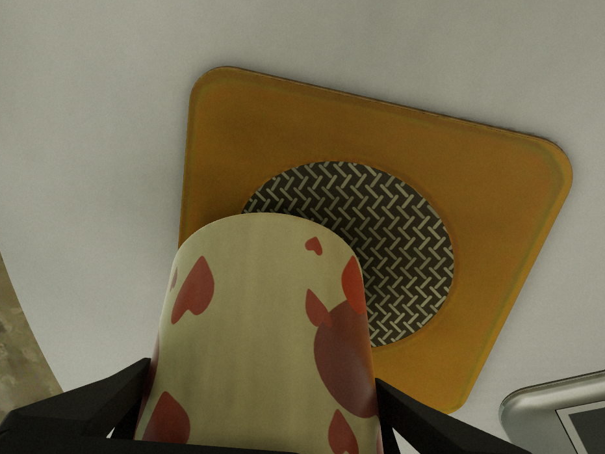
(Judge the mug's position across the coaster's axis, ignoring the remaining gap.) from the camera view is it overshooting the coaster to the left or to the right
to the left
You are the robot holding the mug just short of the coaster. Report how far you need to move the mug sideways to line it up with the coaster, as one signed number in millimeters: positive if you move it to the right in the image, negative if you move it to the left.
+27.4 mm
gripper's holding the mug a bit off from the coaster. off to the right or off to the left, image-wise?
to the left
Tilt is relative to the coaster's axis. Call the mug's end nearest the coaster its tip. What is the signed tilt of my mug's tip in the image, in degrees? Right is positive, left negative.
-16°
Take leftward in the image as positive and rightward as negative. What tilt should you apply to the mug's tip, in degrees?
-16°
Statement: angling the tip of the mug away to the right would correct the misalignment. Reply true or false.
true
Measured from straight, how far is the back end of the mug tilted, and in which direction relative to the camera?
13°, away from the camera
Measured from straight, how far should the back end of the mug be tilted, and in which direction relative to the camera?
13°, toward the camera
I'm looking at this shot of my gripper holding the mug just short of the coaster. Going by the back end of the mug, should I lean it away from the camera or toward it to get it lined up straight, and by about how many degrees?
Toward the camera, 13°
